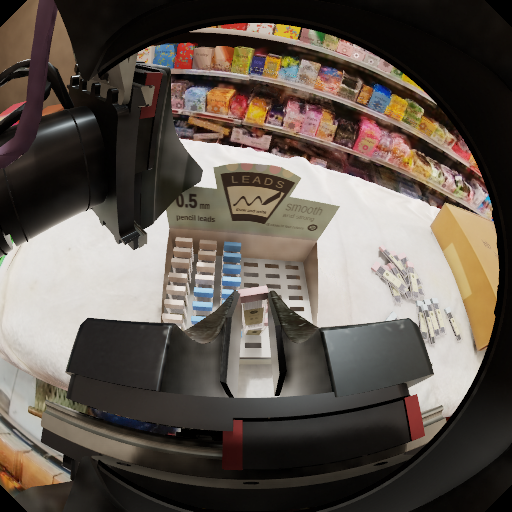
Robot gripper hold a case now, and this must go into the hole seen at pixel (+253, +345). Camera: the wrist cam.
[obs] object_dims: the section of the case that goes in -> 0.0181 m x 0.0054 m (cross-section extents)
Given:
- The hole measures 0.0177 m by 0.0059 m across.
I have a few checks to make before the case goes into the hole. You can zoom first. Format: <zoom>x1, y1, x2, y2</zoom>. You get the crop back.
<zoom>210, 260, 310, 360</zoom>
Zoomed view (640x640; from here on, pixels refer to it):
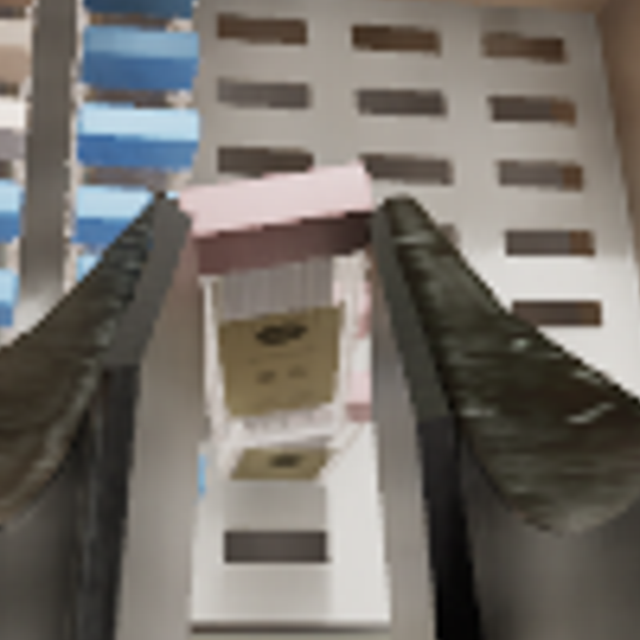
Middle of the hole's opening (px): (276, 546)
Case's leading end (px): (278, 426)
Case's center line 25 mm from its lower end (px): (277, 367)
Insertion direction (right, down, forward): [-0.18, 0.56, 0.81]
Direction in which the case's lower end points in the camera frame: [-0.01, 0.56, 0.83]

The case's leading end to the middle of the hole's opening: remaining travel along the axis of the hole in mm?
Can't tell exactly from this far: roughly 21 to 47 mm. A closer look would help.
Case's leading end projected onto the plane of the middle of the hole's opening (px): (237, 496)

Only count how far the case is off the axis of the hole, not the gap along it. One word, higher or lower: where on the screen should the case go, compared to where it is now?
lower

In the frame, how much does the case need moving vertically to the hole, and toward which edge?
8.0 mm, toward the bottom edge

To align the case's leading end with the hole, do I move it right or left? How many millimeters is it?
6.5 mm right

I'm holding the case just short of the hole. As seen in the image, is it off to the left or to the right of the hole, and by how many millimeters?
To the left, 6.5 mm

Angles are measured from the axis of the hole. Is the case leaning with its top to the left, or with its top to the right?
Top to the left

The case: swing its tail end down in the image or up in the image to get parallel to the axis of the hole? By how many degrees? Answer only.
1° up

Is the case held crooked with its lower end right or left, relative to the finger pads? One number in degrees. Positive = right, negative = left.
0

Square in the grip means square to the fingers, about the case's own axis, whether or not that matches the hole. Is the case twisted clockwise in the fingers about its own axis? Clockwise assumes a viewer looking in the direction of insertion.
No
